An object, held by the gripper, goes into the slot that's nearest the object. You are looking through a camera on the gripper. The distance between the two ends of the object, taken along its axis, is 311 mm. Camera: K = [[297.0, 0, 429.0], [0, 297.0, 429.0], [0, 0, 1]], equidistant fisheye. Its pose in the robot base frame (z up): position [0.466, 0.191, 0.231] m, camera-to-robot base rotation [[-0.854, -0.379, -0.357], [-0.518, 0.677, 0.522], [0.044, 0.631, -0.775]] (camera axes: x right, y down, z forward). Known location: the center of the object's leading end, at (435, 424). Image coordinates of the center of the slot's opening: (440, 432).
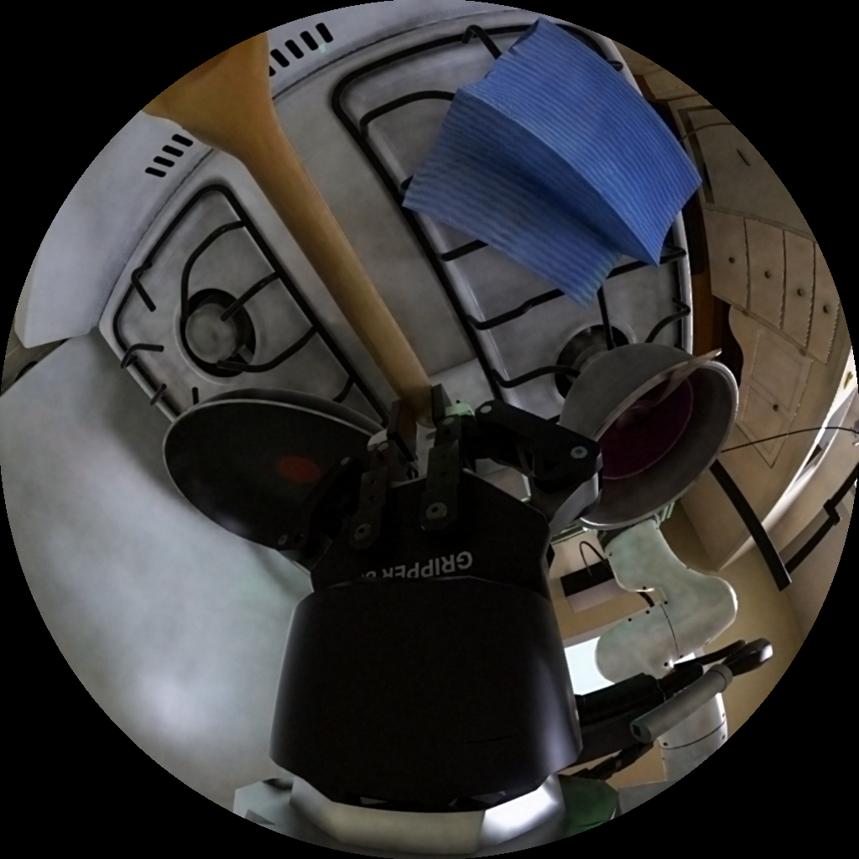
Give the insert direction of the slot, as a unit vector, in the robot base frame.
[-0.82, 0.58, 0.00]
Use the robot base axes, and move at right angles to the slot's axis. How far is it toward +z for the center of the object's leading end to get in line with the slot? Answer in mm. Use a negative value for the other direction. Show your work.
Move to the right ≈ 0.3 mm, along [-0.56, -0.79, -0.24]
Move away from the viewer ≈ 1.8 mm, along [0.14, 0.20, -0.97]
z: 0.3 × -0.24 + 1.8 × -0.97 = -1.8 mm
So: -1.8
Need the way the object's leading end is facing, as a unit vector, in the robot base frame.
[-0.80, 0.57, -0.19]
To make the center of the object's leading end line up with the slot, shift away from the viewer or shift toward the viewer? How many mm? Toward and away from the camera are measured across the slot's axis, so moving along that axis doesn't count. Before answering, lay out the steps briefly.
Leading end at (435, 424), slot at (440, 432)
Gap along the axis ≈ 8.8 mm
Pushed straight in, it lands at (440, 434)
Its miss has a component of 1.6 px toward the viewer
Scale that way ≈ 0.92 px/mm
Offset = 1.6 / 0.92 = 1.7 mm
So: away, 1.7 mm
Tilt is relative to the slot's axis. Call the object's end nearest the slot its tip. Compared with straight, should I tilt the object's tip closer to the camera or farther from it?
Closer to the camera.
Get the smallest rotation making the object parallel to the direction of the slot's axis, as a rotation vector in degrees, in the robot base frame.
[6, 9, 0]
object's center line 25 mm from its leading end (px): (419, 400)
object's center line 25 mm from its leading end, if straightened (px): (419, 395)
